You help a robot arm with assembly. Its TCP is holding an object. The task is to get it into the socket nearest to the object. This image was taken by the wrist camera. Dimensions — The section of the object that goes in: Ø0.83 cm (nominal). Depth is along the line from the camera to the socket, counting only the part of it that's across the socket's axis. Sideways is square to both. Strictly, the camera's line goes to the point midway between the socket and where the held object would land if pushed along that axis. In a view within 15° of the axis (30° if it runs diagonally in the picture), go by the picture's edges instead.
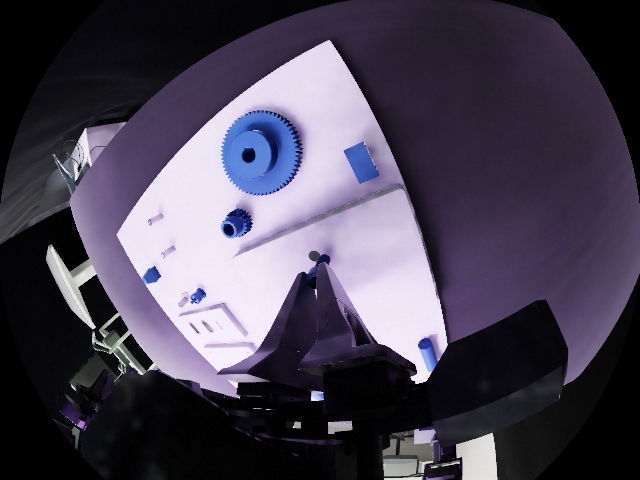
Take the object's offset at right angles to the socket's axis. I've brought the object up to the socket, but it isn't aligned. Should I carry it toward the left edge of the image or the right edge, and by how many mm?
The left edge, 7.6 mm
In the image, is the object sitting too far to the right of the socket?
Yes
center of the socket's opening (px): [314, 256]
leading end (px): [324, 259]
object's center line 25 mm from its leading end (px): [316, 278]
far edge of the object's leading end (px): [322, 263]
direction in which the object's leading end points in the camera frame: [0.23, -0.41, 0.89]
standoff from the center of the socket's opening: 2.0 mm
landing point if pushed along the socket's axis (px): [325, 257]
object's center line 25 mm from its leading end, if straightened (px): [316, 278]
